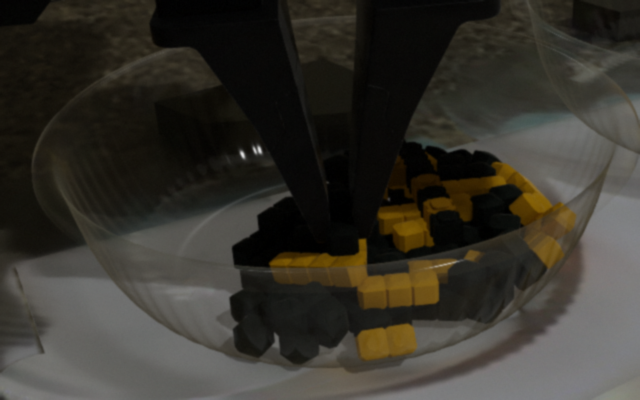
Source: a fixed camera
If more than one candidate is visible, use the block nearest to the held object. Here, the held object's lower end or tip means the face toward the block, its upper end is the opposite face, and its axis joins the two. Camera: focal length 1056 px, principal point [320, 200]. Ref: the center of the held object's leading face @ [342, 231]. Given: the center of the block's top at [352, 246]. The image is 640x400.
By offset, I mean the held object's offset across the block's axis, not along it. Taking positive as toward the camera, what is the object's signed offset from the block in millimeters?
+2.8 mm
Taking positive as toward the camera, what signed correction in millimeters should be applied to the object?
-2.8 mm
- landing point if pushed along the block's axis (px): [344, 252]
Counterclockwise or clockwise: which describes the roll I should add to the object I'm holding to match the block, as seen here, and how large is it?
Clockwise, 3°.
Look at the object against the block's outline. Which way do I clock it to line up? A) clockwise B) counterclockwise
A
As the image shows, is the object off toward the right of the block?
No
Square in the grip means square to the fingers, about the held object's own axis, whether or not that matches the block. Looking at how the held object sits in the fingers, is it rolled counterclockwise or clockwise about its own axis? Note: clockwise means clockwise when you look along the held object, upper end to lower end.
clockwise
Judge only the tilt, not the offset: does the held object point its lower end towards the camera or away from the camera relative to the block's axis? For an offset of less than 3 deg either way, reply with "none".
away
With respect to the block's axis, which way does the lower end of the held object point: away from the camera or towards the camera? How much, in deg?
away, 4 deg
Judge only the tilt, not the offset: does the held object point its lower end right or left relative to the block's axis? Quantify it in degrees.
right, 1 deg
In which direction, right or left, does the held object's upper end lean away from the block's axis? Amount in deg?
left, 1 deg
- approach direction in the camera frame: [0.07, 0.87, 0.49]
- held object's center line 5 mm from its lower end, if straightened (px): [341, 215]
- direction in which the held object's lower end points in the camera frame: [0.08, 0.84, 0.54]
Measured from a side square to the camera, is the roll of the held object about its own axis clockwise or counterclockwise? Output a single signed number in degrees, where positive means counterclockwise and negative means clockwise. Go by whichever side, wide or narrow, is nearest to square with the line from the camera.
-1
